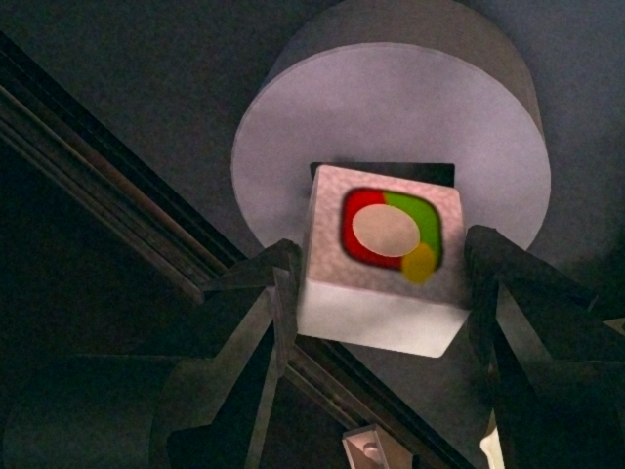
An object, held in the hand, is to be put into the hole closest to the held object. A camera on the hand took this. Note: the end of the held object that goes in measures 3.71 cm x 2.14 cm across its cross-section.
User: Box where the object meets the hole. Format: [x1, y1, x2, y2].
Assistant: [180, 80, 500, 400]
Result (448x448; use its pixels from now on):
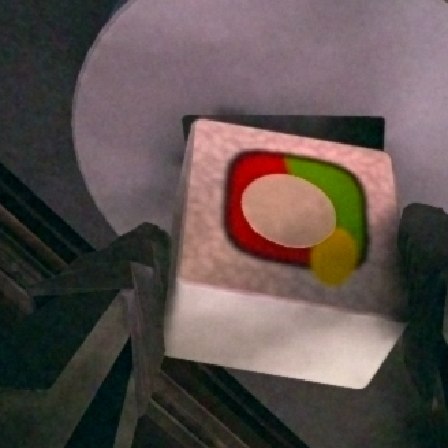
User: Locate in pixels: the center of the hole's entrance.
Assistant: (282, 164)
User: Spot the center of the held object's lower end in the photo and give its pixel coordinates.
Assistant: (280, 171)
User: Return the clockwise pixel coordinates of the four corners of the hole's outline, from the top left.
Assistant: (180, 114), (385, 116), (381, 212), (193, 205)
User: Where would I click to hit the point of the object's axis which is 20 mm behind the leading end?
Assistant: (277, 255)
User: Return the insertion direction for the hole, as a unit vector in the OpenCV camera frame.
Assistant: [0.20, -0.64, 0.74]
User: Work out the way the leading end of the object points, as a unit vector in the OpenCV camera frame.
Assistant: [0.09, -0.75, 0.65]
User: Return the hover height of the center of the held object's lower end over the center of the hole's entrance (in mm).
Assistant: 5.7
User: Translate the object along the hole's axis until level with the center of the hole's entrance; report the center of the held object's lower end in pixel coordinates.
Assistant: (283, 154)
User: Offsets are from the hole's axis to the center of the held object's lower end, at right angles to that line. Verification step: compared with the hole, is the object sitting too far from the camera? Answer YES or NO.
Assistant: NO
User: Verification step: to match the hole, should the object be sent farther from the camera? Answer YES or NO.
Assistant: YES
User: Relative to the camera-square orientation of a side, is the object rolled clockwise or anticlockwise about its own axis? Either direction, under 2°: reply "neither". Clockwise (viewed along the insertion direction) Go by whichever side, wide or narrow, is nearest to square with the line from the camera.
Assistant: Clockwise
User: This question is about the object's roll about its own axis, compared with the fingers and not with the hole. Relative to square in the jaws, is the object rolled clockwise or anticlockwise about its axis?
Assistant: Clockwise
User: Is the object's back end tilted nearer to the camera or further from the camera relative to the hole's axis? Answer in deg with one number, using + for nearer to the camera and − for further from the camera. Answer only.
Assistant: -8
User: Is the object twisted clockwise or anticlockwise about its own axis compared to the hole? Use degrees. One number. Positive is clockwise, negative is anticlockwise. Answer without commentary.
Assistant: 17
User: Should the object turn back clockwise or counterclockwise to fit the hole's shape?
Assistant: counterclockwise
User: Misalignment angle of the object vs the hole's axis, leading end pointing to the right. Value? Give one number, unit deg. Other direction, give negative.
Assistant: -6
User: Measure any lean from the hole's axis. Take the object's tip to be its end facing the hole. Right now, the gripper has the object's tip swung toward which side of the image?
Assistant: Left
